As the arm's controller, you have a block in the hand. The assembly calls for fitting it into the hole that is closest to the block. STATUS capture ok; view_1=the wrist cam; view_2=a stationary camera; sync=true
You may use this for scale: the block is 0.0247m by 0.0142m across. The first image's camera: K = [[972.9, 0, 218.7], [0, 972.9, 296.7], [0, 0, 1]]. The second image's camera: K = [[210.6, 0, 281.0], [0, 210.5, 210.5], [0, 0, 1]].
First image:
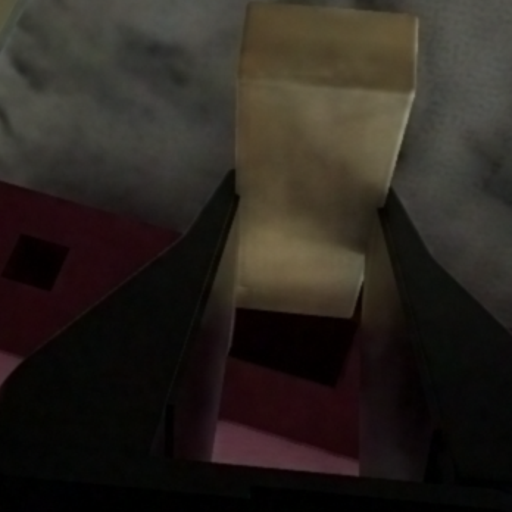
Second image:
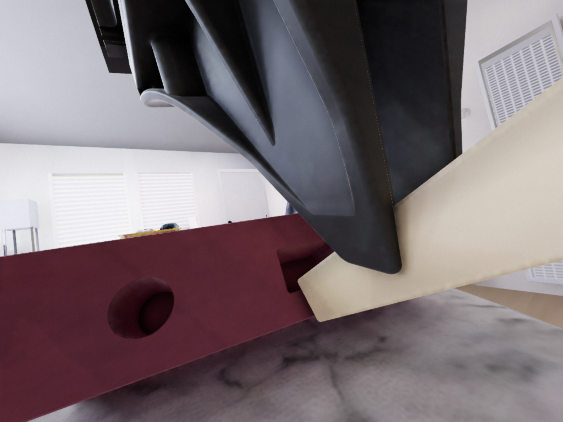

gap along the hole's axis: 5 mm
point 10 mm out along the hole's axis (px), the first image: (294, 315)
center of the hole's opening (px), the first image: (288, 337)
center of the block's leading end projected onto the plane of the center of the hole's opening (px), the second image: (327, 287)
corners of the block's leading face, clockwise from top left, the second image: (295, 280), (346, 254), (368, 288), (317, 323)
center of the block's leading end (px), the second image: (333, 284)
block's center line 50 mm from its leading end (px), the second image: (486, 206)
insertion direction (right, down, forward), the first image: [-0.05, 0.47, 0.88]
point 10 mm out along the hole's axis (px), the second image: (325, 254)
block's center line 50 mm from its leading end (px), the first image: (314, 147)
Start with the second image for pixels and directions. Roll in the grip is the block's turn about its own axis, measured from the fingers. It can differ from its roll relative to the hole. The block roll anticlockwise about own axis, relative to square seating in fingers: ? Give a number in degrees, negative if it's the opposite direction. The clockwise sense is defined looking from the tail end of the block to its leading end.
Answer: -1
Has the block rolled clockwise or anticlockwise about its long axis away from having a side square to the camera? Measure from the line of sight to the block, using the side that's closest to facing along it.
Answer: anticlockwise
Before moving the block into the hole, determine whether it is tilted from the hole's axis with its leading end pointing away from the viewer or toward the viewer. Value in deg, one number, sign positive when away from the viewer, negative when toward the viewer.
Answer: -3
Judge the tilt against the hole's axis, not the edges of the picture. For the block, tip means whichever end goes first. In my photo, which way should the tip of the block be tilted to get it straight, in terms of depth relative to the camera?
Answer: Away from the camera
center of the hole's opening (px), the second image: (313, 262)
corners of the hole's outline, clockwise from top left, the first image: (238, 287), (359, 322), (341, 389), (216, 352)
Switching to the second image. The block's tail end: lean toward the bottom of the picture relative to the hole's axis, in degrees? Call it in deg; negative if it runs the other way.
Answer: -3
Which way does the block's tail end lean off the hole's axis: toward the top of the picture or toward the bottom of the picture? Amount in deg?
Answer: up, 3 degrees
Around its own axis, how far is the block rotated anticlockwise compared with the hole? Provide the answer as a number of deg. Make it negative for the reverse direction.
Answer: 11
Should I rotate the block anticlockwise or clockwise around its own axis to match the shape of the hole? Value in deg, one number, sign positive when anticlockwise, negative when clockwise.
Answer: -11
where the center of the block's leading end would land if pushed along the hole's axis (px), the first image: (292, 295)
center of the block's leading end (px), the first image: (295, 284)
